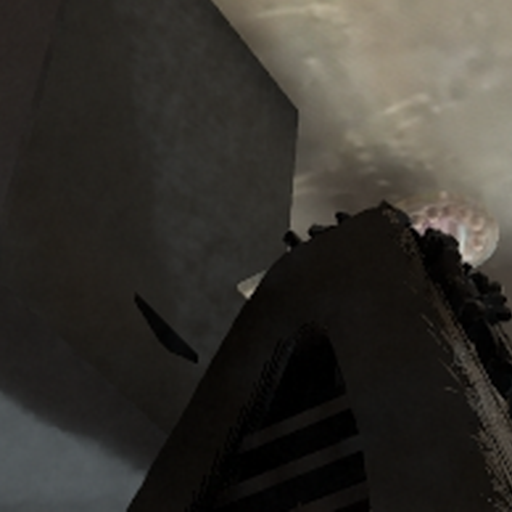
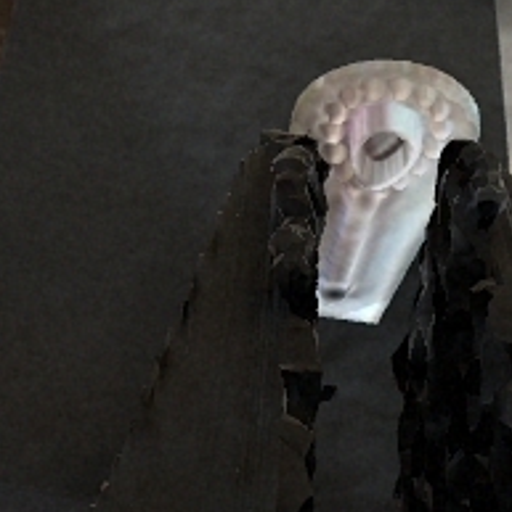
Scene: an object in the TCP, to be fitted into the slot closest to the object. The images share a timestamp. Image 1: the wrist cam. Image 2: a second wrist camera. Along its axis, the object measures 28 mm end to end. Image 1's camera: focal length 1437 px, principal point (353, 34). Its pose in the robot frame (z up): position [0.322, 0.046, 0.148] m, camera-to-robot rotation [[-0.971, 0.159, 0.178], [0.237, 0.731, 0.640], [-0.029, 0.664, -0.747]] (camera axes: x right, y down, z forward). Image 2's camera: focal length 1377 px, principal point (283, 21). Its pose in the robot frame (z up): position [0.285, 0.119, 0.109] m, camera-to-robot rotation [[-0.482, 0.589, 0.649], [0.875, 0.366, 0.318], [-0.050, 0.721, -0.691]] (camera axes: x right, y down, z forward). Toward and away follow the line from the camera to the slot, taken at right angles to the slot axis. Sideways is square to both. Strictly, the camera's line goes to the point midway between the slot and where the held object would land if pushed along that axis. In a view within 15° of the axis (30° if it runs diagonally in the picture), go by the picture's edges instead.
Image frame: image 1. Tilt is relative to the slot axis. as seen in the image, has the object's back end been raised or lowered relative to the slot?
it's been raised.
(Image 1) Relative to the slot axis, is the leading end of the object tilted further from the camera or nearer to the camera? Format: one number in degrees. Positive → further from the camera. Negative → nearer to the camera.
3
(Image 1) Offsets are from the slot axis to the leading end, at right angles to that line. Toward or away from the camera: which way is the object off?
Away from the camera
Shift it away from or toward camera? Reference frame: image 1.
Toward
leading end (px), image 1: (261, 307)
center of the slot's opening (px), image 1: (166, 335)
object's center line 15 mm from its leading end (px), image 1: (380, 260)
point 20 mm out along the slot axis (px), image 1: (328, 282)
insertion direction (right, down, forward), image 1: [-0.88, 0.34, 0.34]
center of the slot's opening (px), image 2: (263, 390)
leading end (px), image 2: (322, 312)
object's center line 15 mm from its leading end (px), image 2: (362, 194)
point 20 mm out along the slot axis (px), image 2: (329, 255)
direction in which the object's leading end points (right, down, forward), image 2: [-0.16, 0.68, 0.71]
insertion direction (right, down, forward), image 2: [-0.24, 0.66, 0.71]
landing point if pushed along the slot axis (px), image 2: (287, 379)
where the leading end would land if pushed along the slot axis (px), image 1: (177, 335)
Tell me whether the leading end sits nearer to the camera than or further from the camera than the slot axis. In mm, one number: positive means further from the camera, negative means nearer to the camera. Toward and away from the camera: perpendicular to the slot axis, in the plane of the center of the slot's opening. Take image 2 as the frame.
2
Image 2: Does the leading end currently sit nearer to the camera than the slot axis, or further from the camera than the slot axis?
further
